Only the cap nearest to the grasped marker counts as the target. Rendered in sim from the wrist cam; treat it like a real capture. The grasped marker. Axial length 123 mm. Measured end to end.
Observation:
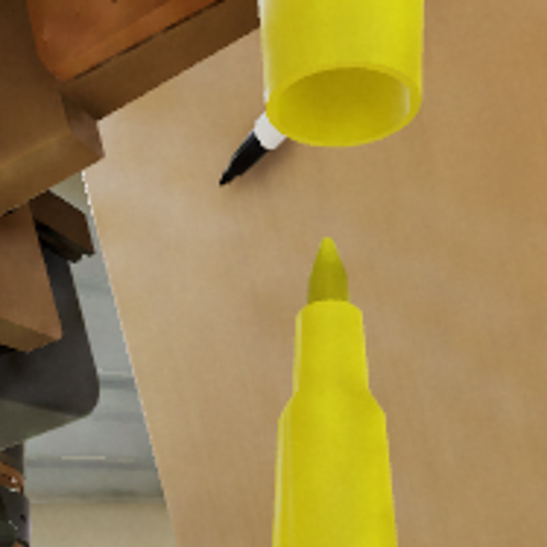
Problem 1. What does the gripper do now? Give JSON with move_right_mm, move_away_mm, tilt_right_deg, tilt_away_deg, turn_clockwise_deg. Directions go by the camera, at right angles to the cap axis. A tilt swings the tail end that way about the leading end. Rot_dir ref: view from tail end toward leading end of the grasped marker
{"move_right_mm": 1.6, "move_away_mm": 9.0, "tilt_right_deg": 0, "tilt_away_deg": 14, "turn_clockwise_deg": 0}
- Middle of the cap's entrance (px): (343, 108)
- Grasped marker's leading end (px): (327, 241)
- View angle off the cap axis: 65 degrees
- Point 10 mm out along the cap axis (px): (346, 240)
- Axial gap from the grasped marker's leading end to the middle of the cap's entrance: 13.0 mm
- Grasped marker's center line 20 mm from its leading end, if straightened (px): (335, 509)
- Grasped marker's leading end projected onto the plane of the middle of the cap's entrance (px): (320, 43)
